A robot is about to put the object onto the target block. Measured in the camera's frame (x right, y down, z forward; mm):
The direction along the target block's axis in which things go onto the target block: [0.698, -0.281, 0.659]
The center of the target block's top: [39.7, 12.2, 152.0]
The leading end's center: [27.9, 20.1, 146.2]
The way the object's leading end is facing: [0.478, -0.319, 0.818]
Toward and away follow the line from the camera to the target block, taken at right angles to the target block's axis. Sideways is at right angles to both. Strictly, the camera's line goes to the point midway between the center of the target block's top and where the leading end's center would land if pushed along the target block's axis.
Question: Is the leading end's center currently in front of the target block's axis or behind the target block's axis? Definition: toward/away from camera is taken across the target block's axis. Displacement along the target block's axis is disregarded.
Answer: Behind
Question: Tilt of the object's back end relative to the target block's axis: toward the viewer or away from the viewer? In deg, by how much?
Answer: Toward, 12 degrees
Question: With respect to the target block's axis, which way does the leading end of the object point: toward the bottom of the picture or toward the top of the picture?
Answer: Up
